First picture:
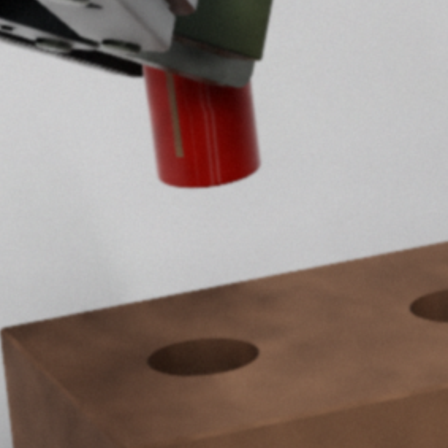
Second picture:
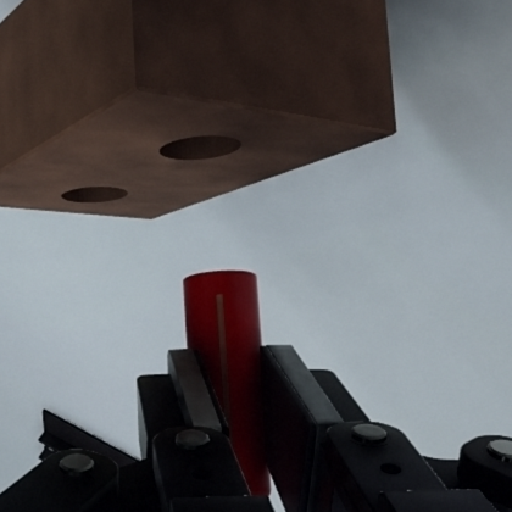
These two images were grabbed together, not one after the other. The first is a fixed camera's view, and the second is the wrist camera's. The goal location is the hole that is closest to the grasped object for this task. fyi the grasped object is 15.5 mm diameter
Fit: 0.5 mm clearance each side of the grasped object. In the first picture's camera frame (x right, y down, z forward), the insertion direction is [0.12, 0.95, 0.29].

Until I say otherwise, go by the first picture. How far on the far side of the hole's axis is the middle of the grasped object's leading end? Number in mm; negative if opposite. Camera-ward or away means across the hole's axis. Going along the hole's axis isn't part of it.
10.1
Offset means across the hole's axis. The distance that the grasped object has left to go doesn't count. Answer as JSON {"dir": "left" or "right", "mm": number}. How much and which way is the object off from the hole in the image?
{"dir": "right", "mm": 3.5}
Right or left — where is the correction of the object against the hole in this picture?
Left
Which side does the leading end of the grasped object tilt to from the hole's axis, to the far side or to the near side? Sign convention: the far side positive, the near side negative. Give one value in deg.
3
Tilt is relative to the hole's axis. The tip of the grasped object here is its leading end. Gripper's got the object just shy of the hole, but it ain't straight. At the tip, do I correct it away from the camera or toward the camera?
Toward
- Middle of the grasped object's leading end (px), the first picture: (209, 171)
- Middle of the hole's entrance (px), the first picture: (202, 356)
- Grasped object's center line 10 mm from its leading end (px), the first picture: (201, 107)
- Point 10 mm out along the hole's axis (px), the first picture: (196, 292)
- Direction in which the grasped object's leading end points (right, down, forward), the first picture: [0.17, 0.93, 0.33]
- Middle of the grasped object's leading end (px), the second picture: (219, 277)
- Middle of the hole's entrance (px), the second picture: (199, 148)
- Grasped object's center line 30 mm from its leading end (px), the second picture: (229, 420)
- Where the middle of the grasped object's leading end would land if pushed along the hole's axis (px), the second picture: (212, 161)
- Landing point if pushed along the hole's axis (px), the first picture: (224, 332)
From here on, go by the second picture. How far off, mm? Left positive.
-2.4 mm
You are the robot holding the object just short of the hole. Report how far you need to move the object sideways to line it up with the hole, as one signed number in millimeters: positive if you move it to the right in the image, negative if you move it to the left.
-2.4 mm
